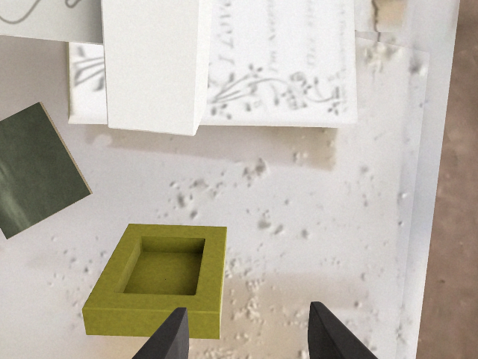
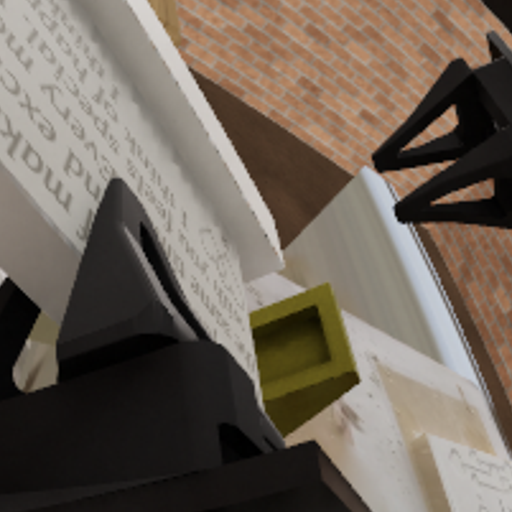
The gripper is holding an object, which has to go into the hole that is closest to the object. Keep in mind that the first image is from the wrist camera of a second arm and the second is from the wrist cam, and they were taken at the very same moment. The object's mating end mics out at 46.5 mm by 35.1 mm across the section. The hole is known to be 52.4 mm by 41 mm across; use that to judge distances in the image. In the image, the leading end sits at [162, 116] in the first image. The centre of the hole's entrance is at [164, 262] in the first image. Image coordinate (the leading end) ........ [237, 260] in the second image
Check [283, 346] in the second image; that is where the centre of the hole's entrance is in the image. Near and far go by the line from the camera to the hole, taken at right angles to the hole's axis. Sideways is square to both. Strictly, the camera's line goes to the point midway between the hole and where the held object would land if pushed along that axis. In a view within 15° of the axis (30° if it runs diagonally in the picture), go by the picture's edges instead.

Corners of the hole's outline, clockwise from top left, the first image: [139, 236], [205, 238], [195, 295], [112, 292]
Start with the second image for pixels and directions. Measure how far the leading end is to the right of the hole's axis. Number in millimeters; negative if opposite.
+7
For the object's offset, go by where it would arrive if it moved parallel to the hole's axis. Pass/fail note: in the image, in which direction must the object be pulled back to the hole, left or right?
Left
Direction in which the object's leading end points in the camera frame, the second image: [0.48, 0.62, 0.62]
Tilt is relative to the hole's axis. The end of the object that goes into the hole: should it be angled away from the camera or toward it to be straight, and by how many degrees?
Away from the camera, 3°
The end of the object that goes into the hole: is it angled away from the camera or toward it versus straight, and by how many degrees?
Toward the camera, 3°
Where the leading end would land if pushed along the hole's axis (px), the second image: [291, 336]
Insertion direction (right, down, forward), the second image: [0.50, 0.56, 0.66]
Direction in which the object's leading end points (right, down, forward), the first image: [-0.10, 0.90, 0.42]
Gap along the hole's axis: 84 mm
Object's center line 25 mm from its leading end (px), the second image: [216, 228]
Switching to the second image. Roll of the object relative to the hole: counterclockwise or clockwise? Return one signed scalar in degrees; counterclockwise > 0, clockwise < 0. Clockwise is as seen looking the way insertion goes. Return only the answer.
0
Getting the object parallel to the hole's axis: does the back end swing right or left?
Left
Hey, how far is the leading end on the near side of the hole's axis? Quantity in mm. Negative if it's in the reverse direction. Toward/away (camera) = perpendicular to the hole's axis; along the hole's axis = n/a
-2
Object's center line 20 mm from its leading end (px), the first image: [163, 71]
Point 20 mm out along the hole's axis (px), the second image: [272, 331]
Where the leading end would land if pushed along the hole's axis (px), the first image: [170, 269]
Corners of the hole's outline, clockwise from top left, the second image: [238, 333], [316, 303], [332, 360], [249, 389]
